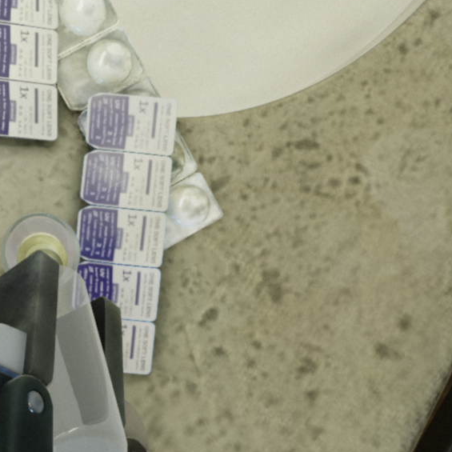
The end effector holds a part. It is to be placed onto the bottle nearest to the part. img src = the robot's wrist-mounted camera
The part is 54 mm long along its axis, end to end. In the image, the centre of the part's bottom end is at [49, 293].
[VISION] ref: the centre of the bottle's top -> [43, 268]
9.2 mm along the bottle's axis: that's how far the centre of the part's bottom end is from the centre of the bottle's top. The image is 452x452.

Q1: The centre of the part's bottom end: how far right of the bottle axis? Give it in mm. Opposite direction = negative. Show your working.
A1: Leading end at [49, 293], bottle at [43, 268]
Gap along the axis ≈ 9.2 mm
Pushed straight on, it lands at [48, 288]
Its miss has a component of 5.1 px right
Scale that way ≈ 3.28 px/mm
Offset = 5.1 / 3.28 = 1.6 mm
Final answer: 1.6
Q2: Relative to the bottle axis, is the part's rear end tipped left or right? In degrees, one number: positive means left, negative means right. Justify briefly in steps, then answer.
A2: Leading end at [49, 293]
30 mm back along its center line: [63, 373]
If it were straight, that would be at [53, 315]
The difference has a component of 10.6 px right
At about 4.22 px/mm, that's 10.6 / 4.22 = 2.5 mm
Its rear end leans asin(2.5 / 30) = 5° that way, so its leading end points left
Final answer: -5
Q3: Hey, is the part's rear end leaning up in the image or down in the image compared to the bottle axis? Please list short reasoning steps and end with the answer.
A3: Leading end at [49, 293]
30 mm back along its center line: [63, 373]
If it were straight, that would be at [53, 315]
The difference has a component of 62.0 px down in the image
At about 4.17 px/mm, that's 62.0 / 4.17 = 14.9 mm
Its rear end leans asin(14.9 / 30) = 30° that way, so its leading end points up in the image
Final answer: down
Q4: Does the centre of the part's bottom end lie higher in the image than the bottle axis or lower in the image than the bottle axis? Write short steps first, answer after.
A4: Leading end at [49, 293], bottle at [43, 268]
Gap along the axis ≈ 9.2 mm
Pushed straight on, it lands at [48, 288]
Its miss has a component of 20.1 px down in the image
Scale that way ≈ 3.26 px/mm
Offset = 20.1 / 3.26 = 6.2 mm
Final answer: lower
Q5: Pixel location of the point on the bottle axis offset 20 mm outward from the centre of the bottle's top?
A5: [45, 277]
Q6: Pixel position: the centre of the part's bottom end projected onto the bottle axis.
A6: [44, 272]
